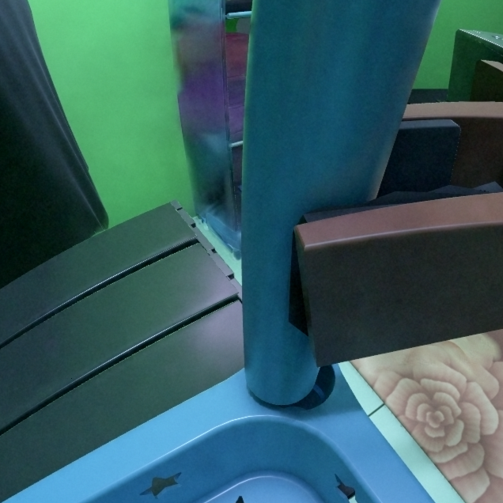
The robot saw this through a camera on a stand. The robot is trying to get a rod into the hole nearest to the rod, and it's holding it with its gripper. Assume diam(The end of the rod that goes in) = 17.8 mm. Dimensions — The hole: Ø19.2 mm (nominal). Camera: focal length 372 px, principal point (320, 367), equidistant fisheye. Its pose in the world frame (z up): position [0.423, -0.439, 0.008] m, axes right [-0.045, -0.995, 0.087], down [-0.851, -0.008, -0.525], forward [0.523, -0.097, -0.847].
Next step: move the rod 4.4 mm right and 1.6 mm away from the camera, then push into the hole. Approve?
Not yet. Tilt the rod's top 4 degrees left, pivoting on its lower end. Then make that move, and slide it straight in.
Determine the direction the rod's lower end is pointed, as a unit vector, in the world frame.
[-0.02, 0.08, -1.00]
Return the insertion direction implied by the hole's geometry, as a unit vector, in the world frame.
[0.00, 0.00, -1.00]
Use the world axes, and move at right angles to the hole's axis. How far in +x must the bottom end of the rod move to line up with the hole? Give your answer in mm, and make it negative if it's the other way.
+1.5
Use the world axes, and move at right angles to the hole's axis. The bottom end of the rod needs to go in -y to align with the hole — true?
Yes
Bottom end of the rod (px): (280, 375)
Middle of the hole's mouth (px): (297, 376)
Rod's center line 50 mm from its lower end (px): (307, 198)
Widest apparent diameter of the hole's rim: 75 px
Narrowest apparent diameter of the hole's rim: 64 px
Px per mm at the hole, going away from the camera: 3.3
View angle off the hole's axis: 30 degrees
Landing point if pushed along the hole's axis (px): (280, 380)
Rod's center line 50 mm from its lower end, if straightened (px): (281, 199)
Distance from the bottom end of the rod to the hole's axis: 4.7 mm
